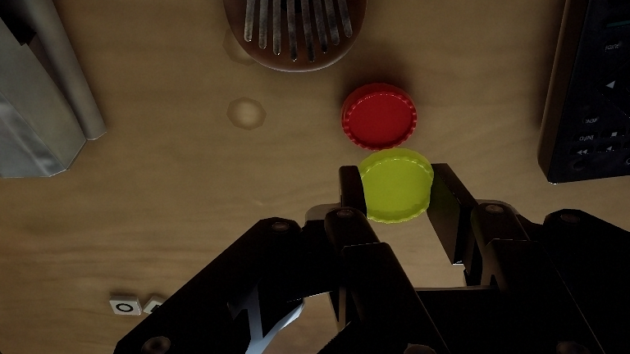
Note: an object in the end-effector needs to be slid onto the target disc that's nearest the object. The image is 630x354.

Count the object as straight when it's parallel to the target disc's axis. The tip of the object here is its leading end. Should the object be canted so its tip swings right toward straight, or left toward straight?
Right
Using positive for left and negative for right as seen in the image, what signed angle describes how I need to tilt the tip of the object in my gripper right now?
-2°
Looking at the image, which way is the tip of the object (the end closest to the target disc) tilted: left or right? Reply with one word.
left
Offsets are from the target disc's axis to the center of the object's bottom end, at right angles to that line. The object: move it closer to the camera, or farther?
Closer
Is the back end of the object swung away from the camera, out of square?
No
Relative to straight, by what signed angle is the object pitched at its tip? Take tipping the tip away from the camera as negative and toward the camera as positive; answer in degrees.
-6°
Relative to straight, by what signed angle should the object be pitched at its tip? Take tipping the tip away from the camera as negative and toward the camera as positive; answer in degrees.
+6°
